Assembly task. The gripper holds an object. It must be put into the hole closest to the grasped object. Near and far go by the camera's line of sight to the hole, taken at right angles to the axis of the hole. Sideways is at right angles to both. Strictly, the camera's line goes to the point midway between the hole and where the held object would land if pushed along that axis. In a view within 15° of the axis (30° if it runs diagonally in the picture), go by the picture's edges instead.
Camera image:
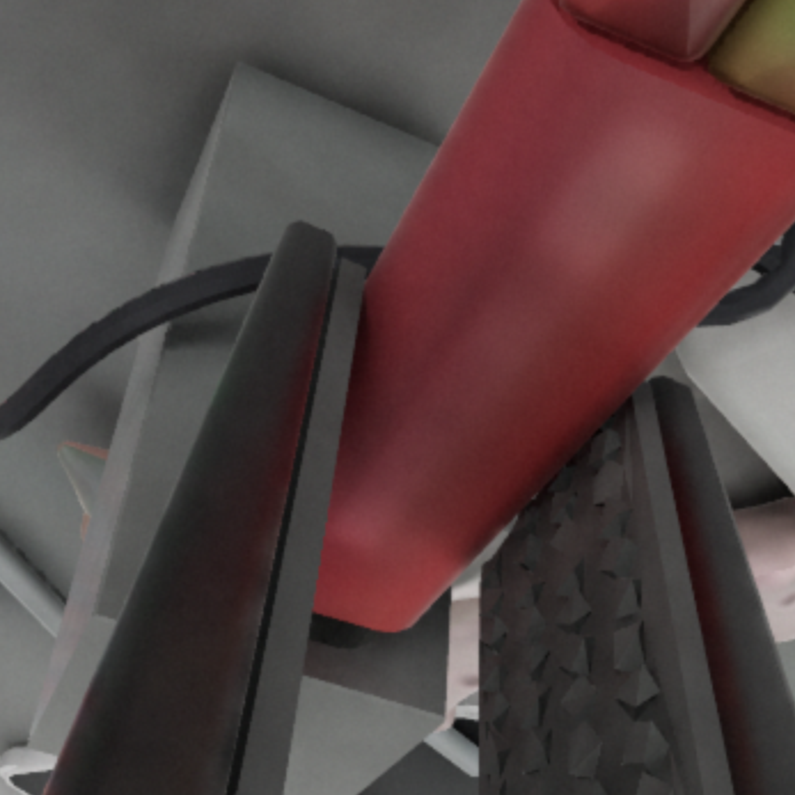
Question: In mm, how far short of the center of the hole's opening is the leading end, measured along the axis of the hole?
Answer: 4.5 mm

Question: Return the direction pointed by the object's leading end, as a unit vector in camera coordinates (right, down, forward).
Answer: [-0.33, 0.49, 0.80]

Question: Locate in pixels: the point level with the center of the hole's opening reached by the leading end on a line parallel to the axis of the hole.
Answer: (308, 593)

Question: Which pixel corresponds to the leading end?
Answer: (324, 572)

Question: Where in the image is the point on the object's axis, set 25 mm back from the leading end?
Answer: (424, 436)

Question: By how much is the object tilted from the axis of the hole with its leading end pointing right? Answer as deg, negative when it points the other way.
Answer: 1

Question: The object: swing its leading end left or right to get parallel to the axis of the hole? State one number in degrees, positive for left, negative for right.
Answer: 1

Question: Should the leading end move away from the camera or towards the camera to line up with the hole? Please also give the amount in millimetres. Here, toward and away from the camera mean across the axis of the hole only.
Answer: 0.0 mm

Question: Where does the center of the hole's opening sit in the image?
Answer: (281, 572)

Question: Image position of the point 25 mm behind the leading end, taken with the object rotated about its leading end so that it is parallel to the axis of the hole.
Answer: (437, 429)

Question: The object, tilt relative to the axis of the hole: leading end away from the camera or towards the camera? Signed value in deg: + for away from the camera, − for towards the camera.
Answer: 3

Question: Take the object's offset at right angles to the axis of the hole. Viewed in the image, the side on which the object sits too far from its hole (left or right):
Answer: Right
